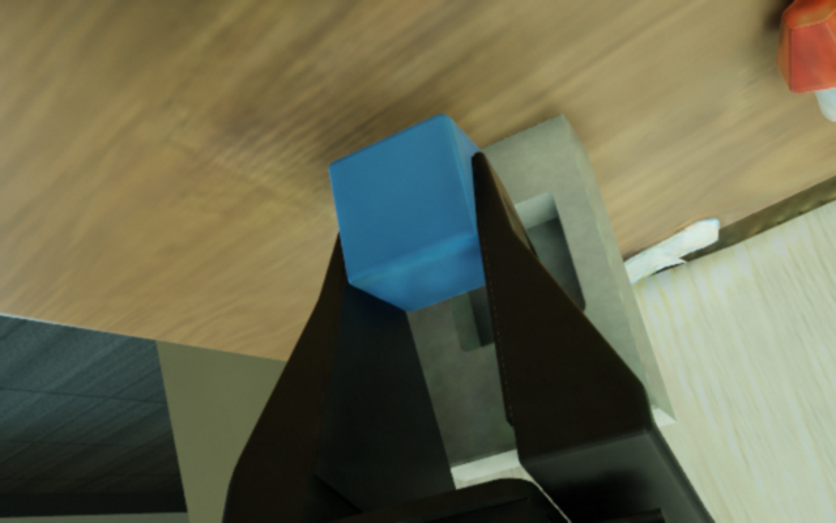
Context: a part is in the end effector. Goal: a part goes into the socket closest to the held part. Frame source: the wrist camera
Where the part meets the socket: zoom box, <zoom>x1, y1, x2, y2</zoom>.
<zoom>350, 100, 640, 390</zoom>
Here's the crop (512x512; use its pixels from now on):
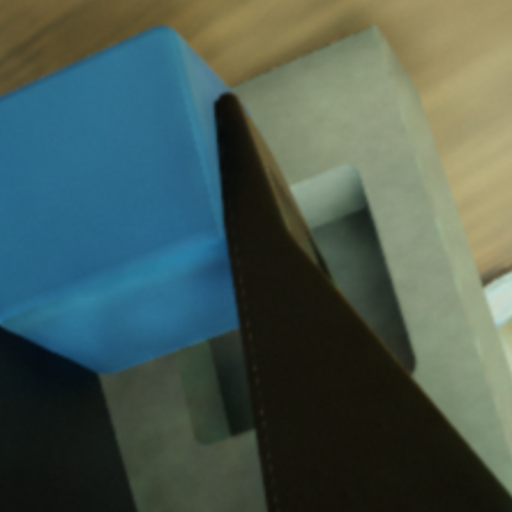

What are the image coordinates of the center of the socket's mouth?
(276, 303)

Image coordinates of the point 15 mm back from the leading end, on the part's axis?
(131, 206)

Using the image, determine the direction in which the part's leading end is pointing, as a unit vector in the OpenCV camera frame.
[0.44, 0.28, 0.85]

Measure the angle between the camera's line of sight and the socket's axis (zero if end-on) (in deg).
27

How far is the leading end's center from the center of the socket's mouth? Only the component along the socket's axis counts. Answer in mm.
29.2 mm

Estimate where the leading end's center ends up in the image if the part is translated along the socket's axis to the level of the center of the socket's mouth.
(255, 304)

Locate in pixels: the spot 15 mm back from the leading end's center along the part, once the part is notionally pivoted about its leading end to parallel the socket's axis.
(129, 204)

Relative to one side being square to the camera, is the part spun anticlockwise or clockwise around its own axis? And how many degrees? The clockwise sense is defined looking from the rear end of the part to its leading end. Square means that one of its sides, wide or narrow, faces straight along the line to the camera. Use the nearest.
35° clockwise

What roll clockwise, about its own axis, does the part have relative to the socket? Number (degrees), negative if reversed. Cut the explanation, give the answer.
0

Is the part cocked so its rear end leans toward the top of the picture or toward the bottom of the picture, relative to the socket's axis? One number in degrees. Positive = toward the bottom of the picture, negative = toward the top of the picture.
1

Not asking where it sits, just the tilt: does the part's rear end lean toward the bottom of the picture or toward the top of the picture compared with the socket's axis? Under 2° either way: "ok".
ok

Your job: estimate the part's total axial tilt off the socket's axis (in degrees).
1
